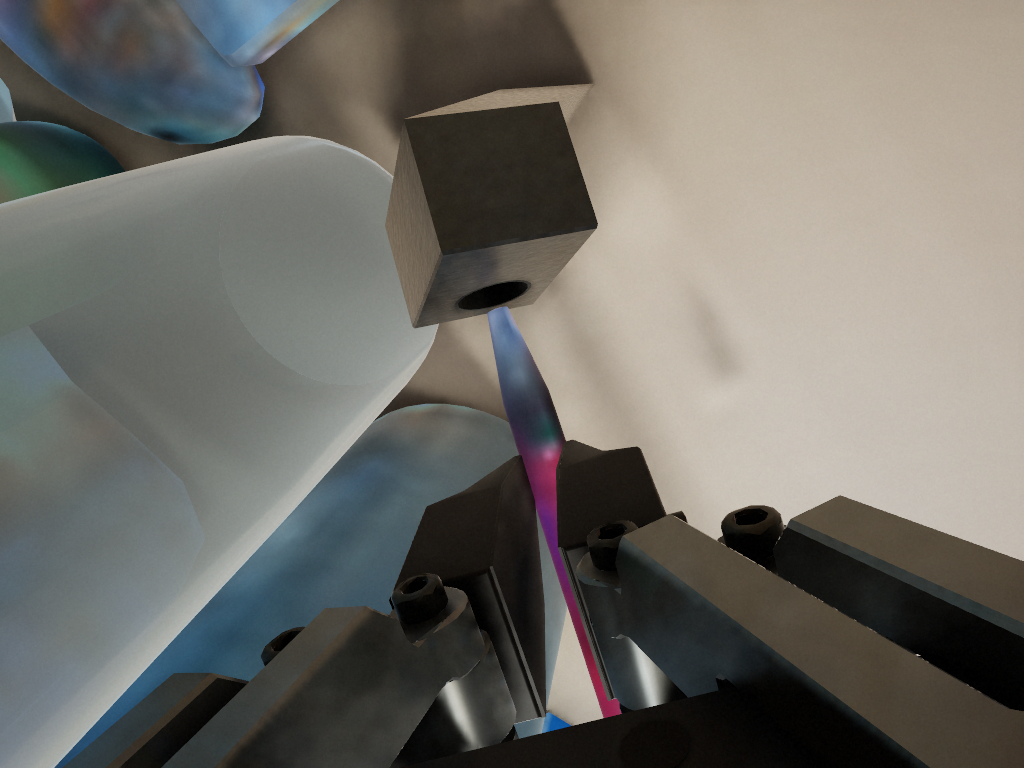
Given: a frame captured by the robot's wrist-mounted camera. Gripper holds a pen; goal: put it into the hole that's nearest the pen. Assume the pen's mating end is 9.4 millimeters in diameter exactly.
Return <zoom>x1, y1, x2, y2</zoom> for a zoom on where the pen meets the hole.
<zoom>370, 210, 650, 490</zoom>
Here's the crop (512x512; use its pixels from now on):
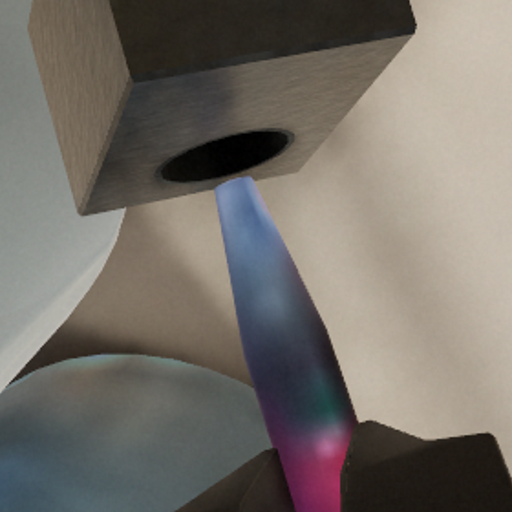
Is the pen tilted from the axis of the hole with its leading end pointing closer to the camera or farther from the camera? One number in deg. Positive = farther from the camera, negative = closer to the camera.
-3.4
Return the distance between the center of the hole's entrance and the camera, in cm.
14.0 cm
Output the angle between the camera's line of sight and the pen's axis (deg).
78.7
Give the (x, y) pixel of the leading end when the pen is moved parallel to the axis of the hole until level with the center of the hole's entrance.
[225, 156]
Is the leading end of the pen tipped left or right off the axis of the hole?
left
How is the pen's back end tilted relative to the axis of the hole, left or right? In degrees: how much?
1.8 degrees right
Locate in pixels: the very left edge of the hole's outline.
[160, 176]
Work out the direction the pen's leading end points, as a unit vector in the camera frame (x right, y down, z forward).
[-0.31, -0.95, 0.09]
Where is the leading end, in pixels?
[233, 183]
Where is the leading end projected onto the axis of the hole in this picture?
[232, 184]
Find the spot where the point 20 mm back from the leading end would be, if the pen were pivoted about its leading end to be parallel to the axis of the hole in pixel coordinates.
[284, 359]
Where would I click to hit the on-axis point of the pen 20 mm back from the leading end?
[290, 358]
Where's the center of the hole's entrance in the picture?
[224, 157]
